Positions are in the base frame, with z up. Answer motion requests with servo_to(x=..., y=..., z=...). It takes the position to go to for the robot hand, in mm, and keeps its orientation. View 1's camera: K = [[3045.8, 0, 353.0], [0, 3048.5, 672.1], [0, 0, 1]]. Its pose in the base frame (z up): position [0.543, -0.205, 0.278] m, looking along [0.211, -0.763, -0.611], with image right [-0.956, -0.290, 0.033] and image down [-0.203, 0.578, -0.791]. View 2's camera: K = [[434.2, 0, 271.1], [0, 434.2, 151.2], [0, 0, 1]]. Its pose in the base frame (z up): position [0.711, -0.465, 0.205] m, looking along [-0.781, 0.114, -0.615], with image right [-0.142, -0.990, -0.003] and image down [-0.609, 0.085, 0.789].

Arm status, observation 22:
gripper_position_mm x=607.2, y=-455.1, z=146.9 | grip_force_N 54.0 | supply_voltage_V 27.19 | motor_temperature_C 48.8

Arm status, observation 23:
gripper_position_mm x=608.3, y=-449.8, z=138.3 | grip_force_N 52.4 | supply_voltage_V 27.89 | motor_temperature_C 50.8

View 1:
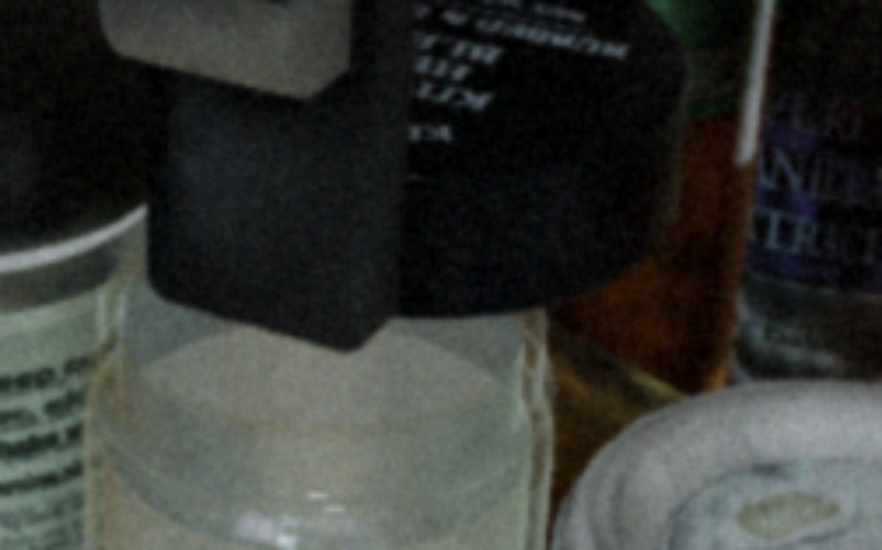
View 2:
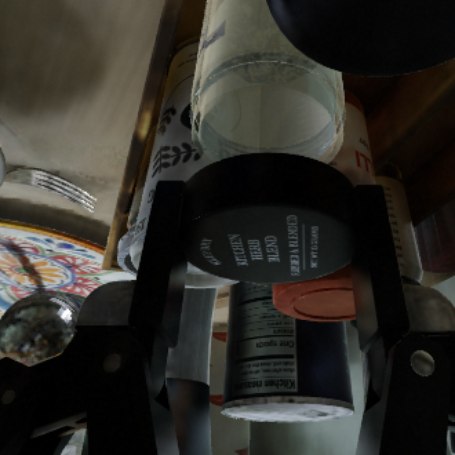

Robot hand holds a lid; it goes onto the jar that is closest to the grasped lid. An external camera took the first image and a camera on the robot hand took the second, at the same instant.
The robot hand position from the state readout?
x=608.3, y=-449.8, z=138.3
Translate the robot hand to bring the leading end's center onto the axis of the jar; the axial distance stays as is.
servo_to(x=617.1, y=-450.5, z=138.3)
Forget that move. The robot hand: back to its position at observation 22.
servo_to(x=607.2, y=-455.1, z=146.9)
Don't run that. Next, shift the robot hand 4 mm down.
servo_to(x=608.3, y=-449.8, z=134.3)
